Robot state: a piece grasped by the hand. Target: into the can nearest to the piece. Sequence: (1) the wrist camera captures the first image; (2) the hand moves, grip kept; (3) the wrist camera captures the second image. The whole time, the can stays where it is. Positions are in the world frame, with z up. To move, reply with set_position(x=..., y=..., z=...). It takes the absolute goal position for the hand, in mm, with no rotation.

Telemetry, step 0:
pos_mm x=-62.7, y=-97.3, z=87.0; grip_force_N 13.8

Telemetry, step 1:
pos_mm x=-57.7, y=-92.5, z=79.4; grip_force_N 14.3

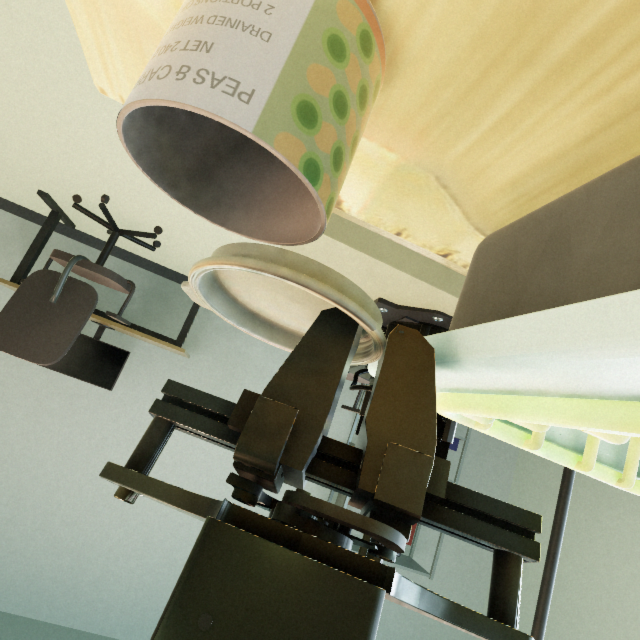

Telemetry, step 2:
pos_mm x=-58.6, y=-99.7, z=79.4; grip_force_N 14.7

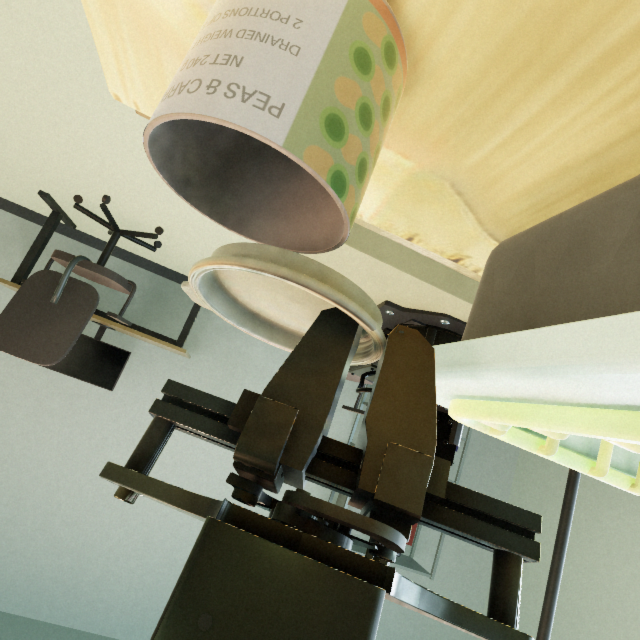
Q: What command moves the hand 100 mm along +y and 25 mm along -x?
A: set_position(x=-83.6, y=0.3, z=79.4)
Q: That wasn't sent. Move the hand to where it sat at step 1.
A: set_position(x=-57.7, y=-92.5, z=79.4)
